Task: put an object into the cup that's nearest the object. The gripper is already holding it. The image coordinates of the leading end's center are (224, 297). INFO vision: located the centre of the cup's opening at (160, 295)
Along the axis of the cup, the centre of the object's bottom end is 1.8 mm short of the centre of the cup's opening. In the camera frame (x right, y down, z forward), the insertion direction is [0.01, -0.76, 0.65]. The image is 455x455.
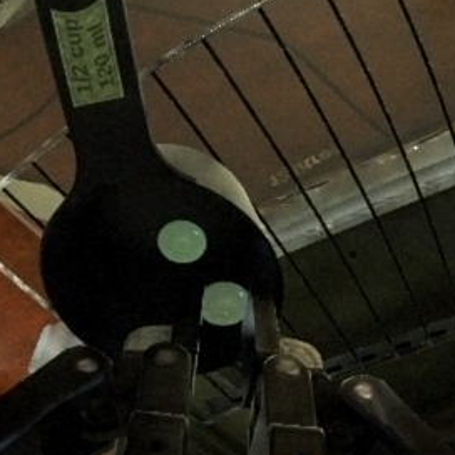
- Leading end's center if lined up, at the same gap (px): (159, 299)
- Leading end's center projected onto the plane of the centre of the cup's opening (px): (224, 293)
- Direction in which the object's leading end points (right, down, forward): [0.00, -0.75, 0.67]

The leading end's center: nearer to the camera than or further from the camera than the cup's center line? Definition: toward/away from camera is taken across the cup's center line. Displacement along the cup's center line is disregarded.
Nearer

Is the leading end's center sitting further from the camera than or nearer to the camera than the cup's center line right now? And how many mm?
Nearer, 4.9 mm

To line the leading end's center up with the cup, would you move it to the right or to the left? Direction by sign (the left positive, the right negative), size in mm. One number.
+20.9
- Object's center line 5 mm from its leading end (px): (223, 308)
